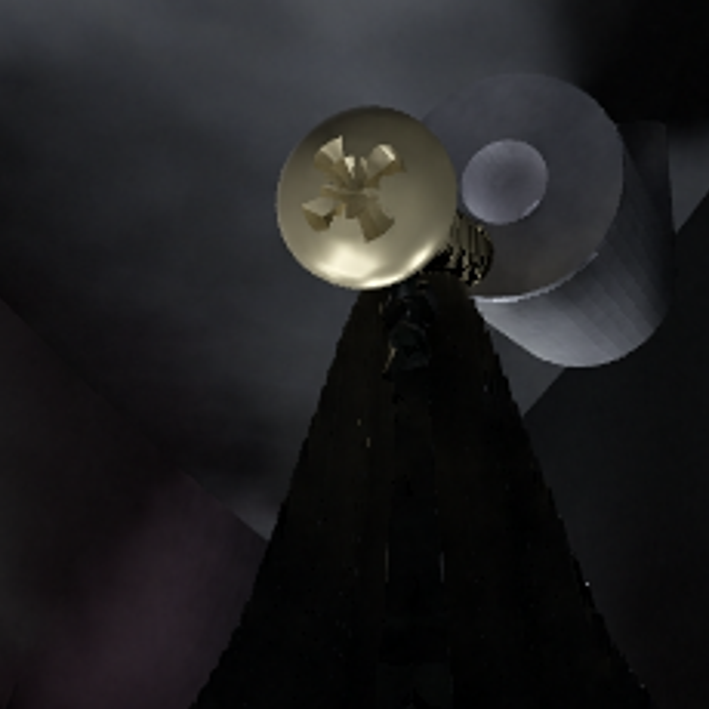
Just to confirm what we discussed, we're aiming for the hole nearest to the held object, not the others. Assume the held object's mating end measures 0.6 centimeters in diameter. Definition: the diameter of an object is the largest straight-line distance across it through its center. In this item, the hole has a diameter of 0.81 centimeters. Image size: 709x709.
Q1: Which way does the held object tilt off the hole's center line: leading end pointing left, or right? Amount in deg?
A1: Left, 3.8°
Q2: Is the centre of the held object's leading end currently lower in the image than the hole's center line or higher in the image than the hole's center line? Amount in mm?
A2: Lower, 7.1 mm
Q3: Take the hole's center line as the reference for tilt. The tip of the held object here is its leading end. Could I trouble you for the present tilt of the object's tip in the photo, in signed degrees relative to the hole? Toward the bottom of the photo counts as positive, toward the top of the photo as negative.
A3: -8.2°
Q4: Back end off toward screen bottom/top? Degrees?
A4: Toward screen bottom, 8.2°
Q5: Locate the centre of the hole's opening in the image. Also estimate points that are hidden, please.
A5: (503, 181)
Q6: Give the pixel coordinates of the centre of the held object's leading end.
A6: (460, 254)
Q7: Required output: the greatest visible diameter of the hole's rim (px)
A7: 90 px
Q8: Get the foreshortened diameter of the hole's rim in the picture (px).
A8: 79 px
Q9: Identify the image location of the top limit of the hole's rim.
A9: (501, 140)
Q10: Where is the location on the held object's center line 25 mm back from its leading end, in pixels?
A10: (364, 197)
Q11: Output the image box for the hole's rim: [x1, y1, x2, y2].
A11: [461, 140, 547, 223]
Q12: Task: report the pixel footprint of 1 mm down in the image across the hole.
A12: 10.2
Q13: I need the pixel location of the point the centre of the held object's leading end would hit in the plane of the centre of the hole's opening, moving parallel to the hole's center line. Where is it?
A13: (468, 260)
